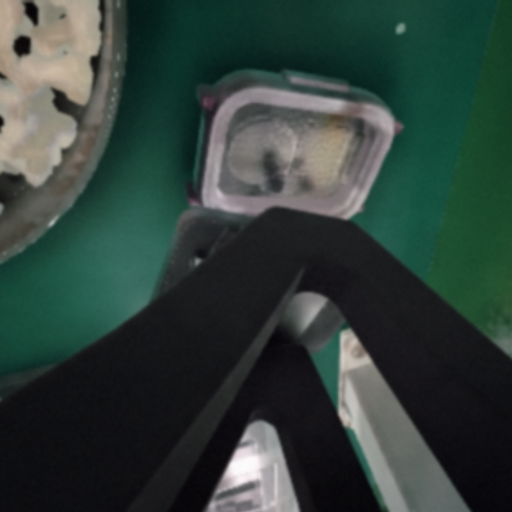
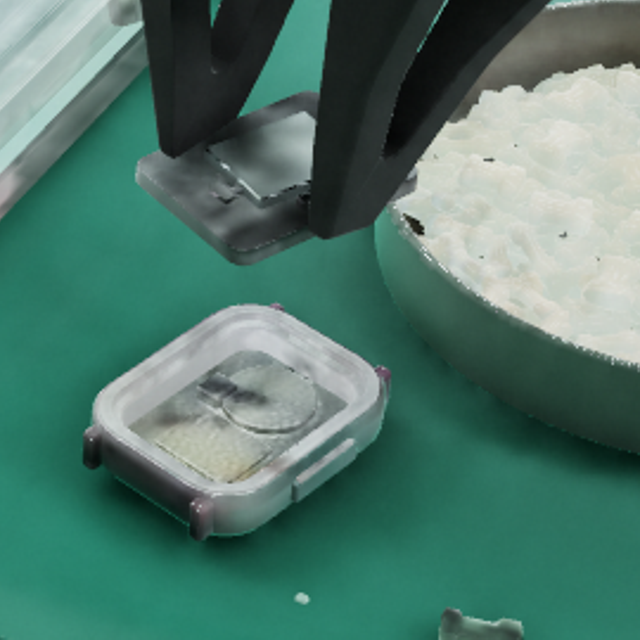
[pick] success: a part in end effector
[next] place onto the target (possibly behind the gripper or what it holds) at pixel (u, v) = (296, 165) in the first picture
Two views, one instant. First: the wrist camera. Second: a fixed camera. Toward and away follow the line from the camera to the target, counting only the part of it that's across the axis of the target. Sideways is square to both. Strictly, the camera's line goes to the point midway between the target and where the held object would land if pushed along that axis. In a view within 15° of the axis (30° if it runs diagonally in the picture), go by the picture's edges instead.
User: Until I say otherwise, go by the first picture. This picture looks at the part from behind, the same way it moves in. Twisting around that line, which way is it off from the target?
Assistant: Clockwise.
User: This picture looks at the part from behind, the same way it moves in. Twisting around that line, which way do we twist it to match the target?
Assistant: Counterclockwise.
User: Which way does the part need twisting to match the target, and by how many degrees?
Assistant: Counterclockwise, 11°
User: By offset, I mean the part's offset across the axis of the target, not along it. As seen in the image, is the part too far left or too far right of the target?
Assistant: Too far left
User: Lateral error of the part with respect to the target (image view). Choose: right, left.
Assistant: Left
